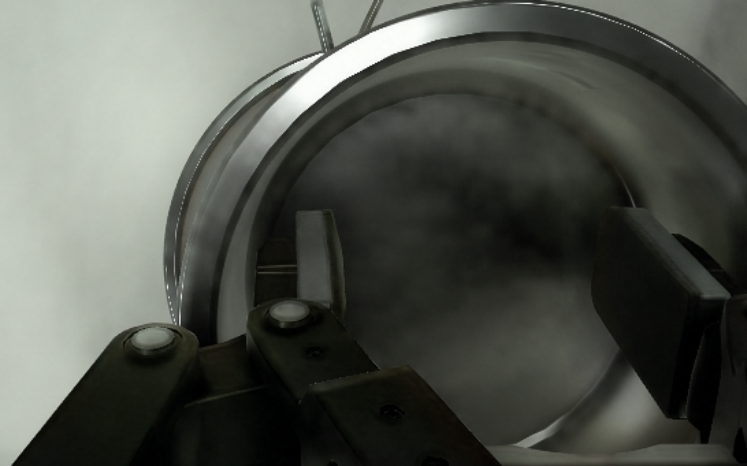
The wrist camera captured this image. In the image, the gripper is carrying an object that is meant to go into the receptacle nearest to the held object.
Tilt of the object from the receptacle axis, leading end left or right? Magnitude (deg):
Left, 3 degrees

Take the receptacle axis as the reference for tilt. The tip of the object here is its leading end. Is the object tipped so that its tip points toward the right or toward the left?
Its tip points toward the left.

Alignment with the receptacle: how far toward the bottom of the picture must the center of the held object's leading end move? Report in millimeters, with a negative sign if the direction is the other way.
-1.5

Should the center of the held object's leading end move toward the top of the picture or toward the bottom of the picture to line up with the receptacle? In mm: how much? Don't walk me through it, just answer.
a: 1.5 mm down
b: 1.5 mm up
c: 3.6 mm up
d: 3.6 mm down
b

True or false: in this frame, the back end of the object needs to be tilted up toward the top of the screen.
True

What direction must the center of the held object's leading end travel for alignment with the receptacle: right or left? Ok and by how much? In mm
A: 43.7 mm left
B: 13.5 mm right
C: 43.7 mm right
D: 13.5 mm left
D

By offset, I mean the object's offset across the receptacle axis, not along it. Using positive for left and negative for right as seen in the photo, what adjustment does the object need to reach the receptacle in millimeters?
+13.5 mm

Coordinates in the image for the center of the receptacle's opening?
[381, 262]

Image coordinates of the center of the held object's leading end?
[450, 275]

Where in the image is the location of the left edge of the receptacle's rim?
[177, 261]

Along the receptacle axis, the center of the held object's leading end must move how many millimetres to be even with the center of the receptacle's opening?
Hard to tell from nearly end-on: roughly 0 to 18 mm. A side view would help.

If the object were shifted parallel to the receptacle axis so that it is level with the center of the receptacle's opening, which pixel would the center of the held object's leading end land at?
[443, 269]

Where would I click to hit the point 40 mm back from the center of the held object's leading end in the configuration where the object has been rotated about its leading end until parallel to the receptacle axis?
[483, 306]
